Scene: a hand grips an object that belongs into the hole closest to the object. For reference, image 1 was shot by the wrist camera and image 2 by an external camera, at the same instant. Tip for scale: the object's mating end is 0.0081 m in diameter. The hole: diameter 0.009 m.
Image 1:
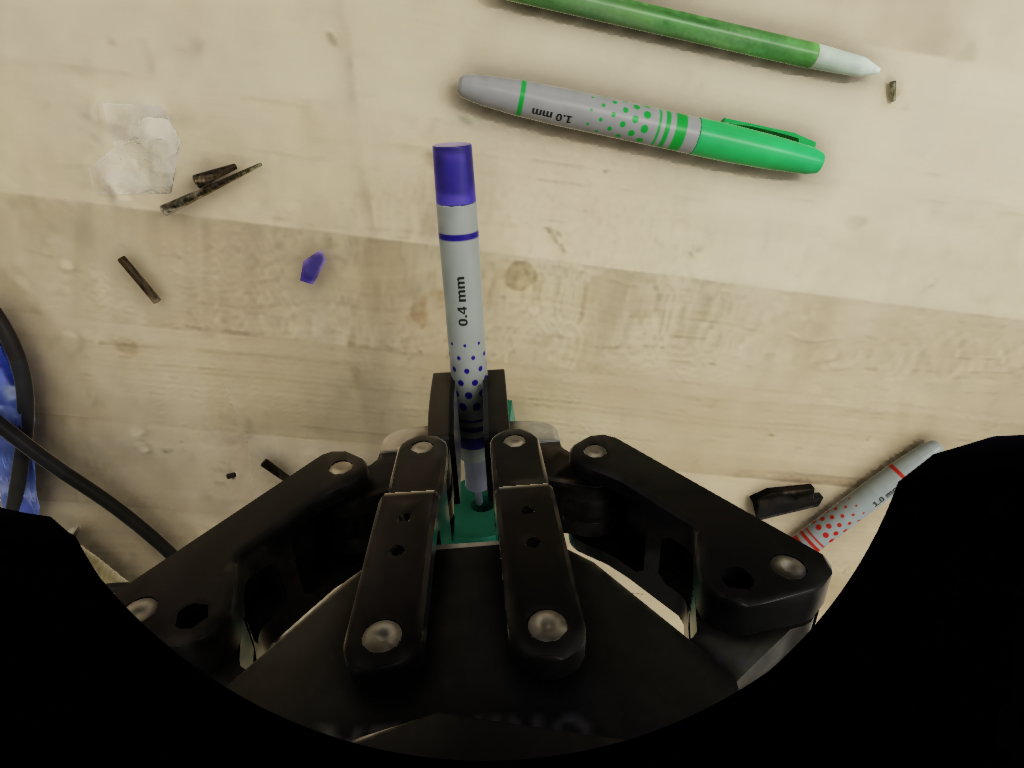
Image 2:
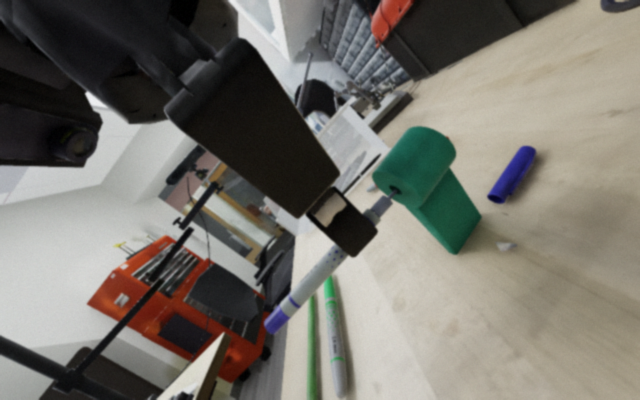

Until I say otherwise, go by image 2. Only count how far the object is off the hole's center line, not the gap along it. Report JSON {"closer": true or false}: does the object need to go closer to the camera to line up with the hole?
{"closer": false}
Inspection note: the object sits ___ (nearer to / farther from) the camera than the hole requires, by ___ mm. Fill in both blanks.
Nearer to, 1.5 mm
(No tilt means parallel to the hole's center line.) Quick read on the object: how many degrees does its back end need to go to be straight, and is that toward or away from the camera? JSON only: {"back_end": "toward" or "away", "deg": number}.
{"back_end": "toward", "deg": 5}
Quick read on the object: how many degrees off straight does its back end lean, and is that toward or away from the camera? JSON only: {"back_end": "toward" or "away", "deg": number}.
{"back_end": "away", "deg": 5}
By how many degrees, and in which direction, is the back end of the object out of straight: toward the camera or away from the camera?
5°, away from the camera
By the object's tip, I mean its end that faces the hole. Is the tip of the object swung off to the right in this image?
Yes.
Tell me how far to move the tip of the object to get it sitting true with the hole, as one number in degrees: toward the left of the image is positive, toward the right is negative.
5°
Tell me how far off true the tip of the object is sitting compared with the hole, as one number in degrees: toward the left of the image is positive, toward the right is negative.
-5°
